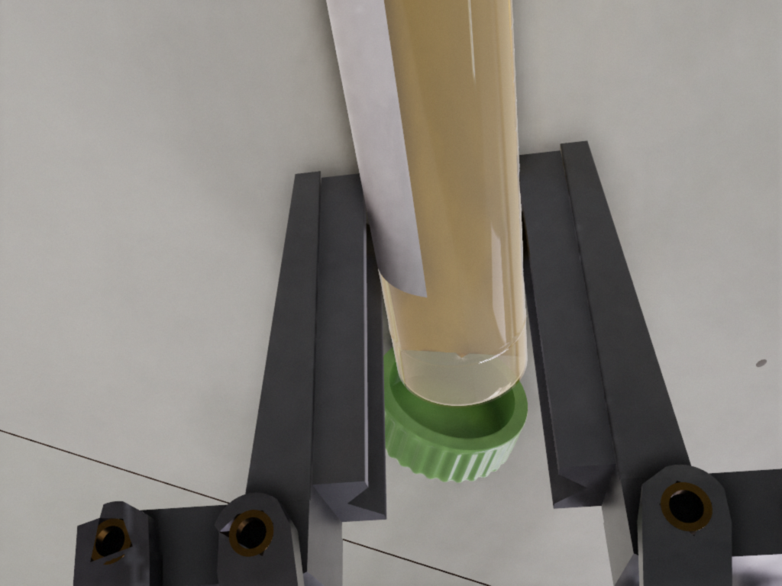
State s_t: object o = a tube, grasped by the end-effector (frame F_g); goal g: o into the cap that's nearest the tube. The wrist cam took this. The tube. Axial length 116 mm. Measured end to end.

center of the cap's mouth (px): (452, 388)
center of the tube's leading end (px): (461, 359)
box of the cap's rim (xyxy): [390, 343, 513, 439]
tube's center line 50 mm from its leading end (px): (436, 151)
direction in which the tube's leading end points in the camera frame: [0.14, 0.76, 0.63]
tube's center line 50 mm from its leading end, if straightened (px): (535, 151)
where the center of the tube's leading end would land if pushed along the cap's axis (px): (450, 389)
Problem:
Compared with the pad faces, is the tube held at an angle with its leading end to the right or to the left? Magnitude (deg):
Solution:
0°
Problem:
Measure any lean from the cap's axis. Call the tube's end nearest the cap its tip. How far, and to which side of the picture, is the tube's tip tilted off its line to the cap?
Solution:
18° to the right
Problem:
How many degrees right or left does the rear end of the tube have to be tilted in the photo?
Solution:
18° right.
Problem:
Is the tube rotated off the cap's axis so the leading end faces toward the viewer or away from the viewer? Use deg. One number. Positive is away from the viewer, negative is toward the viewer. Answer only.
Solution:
7
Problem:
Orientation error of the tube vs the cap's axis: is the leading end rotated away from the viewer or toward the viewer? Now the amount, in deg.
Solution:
away, 7°
